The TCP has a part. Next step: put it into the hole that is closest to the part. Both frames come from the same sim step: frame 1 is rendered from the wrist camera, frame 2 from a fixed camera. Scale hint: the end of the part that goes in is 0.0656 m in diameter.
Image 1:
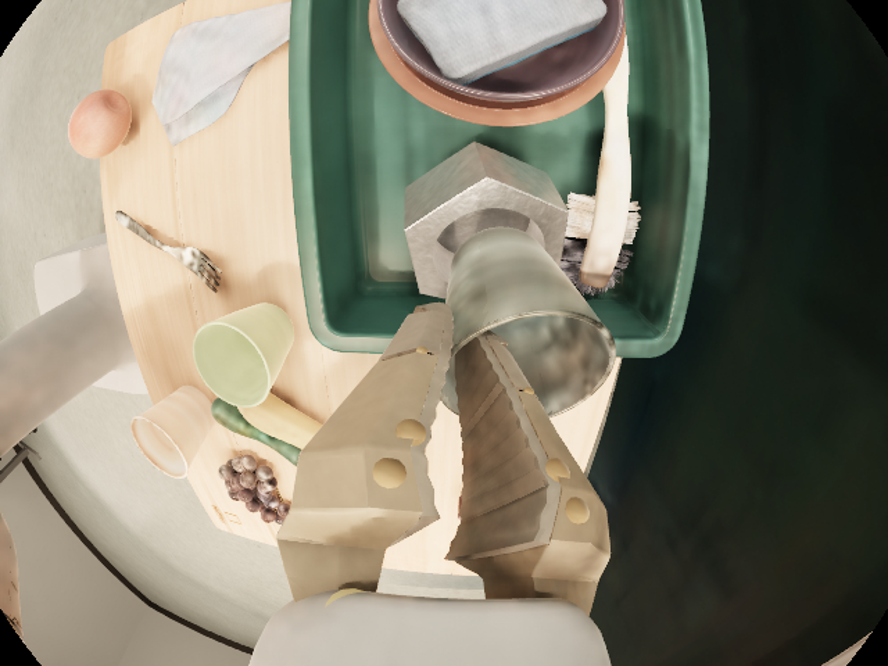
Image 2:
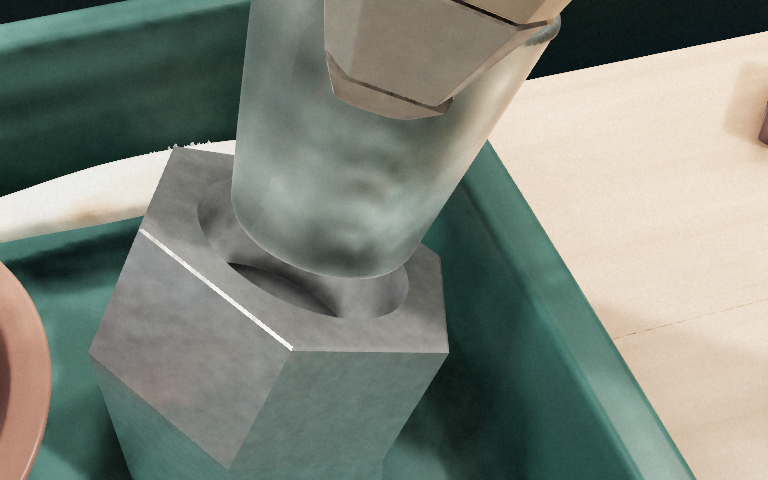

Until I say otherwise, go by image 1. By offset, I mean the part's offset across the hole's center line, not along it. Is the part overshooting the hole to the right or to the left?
right
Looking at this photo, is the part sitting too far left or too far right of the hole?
It's sitting too far right.
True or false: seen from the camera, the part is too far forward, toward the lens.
False
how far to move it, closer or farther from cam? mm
closer, 6 mm
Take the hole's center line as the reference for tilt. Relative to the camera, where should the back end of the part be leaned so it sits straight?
Away from the camera
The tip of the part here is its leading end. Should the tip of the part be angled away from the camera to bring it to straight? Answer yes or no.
no
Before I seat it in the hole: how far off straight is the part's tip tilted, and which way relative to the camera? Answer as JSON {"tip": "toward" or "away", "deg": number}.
{"tip": "away", "deg": 8.3}
